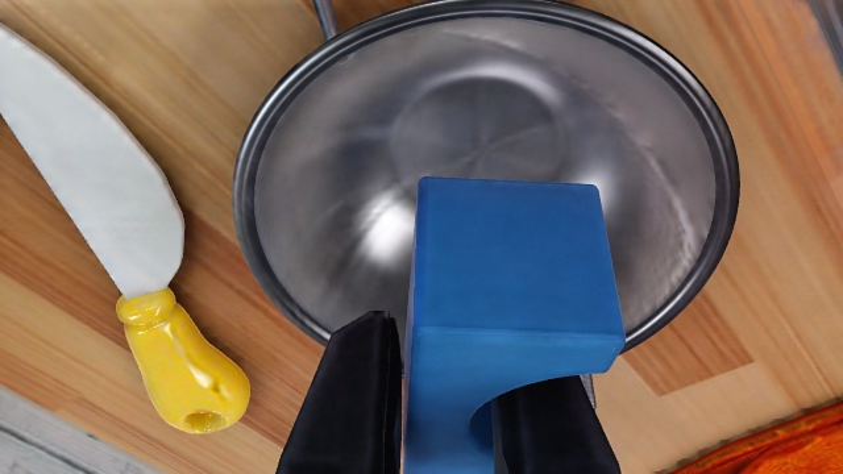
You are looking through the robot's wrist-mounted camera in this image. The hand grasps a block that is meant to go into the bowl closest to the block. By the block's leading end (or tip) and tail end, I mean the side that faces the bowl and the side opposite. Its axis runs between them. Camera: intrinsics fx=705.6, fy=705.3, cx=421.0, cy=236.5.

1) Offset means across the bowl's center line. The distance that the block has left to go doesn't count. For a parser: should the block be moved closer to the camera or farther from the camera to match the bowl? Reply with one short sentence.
It should be moved closer to the camera.
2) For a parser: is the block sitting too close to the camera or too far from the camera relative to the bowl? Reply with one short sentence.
It is too far from the camera.
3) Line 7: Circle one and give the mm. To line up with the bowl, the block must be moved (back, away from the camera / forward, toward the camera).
Forward, toward the camera, 5.6 mm
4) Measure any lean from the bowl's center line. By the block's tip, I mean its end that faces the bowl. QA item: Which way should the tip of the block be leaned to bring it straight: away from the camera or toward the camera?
The tip should be leaned 10° away from the camera.
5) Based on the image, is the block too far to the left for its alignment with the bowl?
No
